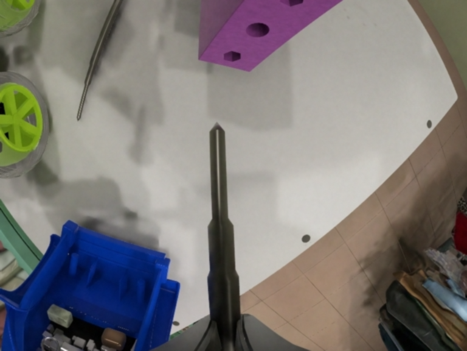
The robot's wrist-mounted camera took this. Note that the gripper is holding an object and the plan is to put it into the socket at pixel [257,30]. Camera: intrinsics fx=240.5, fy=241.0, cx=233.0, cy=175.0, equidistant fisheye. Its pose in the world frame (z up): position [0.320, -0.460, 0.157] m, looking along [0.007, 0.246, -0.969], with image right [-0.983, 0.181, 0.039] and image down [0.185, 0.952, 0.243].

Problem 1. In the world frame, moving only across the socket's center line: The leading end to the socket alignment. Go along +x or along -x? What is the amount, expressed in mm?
-x, 14.5 mm
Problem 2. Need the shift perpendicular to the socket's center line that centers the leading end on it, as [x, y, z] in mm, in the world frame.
[-14.5, 3.9, -4.0]
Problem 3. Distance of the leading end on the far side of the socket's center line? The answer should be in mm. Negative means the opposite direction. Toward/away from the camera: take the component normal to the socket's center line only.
-5.4
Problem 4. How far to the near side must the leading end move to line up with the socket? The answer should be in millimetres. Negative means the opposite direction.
-5.4
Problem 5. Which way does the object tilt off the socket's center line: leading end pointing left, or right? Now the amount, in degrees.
left, 1 deg
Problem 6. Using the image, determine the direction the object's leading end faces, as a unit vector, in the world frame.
[-0.14, -0.93, -0.34]
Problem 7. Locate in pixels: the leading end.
(216, 121)
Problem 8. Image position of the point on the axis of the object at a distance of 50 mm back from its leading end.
(224, 295)
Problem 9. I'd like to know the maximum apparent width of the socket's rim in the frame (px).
23 px
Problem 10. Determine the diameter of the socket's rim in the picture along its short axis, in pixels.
14 px
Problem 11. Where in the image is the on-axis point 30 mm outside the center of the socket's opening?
(264, 102)
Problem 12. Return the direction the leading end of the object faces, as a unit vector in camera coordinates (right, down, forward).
[-0.04, -0.99, 0.10]
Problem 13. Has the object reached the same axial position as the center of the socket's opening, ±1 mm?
no
